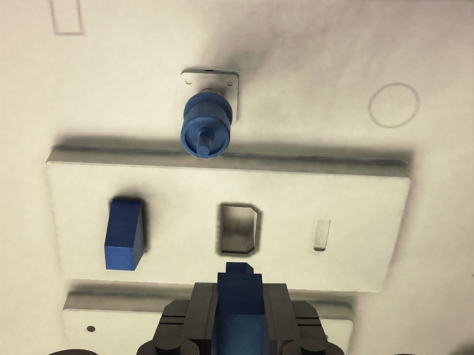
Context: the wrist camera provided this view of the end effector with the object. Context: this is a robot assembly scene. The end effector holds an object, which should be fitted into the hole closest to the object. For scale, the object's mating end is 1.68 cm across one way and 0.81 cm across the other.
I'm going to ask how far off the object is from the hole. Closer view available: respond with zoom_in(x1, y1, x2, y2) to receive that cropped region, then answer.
zoom_in(130, 115, 370, 355)
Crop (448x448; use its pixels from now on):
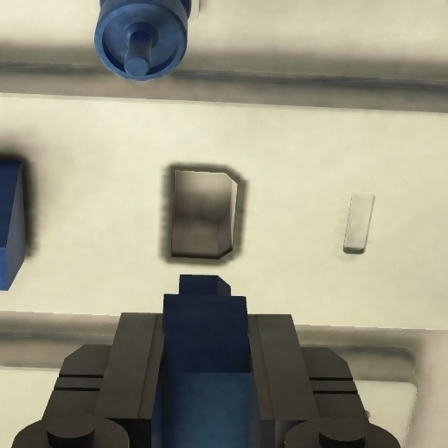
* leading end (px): (204, 319)
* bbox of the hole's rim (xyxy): [171, 171, 237, 258]
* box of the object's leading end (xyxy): [178, 274, 230, 362]
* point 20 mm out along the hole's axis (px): (204, 291)
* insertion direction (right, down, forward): [0.00, -0.54, 0.84]
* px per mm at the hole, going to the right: 5.5
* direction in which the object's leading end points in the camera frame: [0.00, -0.43, 0.90]
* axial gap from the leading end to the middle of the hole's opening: 30.3 mm
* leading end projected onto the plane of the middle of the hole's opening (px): (203, 200)
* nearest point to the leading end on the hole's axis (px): (204, 335)
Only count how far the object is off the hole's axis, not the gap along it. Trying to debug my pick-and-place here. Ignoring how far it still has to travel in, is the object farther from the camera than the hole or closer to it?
Closer
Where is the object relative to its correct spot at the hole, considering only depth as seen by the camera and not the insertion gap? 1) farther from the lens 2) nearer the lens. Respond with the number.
2
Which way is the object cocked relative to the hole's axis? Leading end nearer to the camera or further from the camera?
further
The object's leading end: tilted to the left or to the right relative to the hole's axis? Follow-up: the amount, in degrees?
0°
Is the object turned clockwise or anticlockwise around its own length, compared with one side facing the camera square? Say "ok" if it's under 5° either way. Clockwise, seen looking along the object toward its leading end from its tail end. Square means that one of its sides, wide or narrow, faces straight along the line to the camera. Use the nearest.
ok
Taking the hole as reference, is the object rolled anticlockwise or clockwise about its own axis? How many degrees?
anticlockwise, 3°
